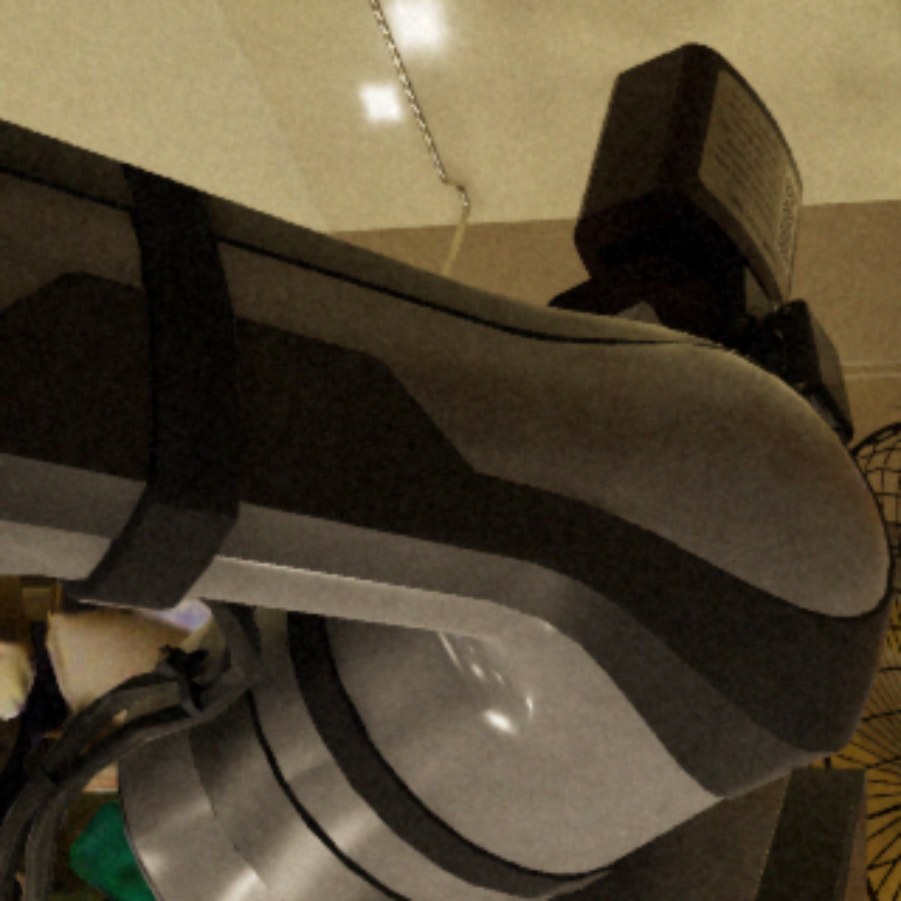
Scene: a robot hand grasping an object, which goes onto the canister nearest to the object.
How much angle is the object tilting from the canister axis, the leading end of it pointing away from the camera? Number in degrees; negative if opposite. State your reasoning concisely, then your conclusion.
Leading end at [667, 363]
10 mm back along its center line: [668, 381]
If it were straight, that would be at [663, 381]
The difference has a component of 1.6 px nearer to the camera
At about 1.84 px/mm, that's 1.6 / 1.84 = 0.9 mm
Its back end leans asin(0.9 / 10) = 5° that way, so its leading end points further from the camera
=> 5
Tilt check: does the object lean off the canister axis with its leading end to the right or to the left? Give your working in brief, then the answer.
Leading end at [667, 363]
10 mm back along its center line: [668, 381]
If it were straight, that would be at [663, 381]
The difference has a component of 4.5 px to the right
At about 2.65 px/mm, that's 4.5 / 2.65 = 1.7 mm
Its back end leans asin(1.7 / 10) = 10° that way, so its leading end points to the left
=> left
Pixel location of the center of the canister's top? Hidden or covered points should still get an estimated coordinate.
[681, 289]
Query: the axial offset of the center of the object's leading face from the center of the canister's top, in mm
43.3
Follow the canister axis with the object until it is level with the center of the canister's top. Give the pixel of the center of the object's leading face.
[681, 288]
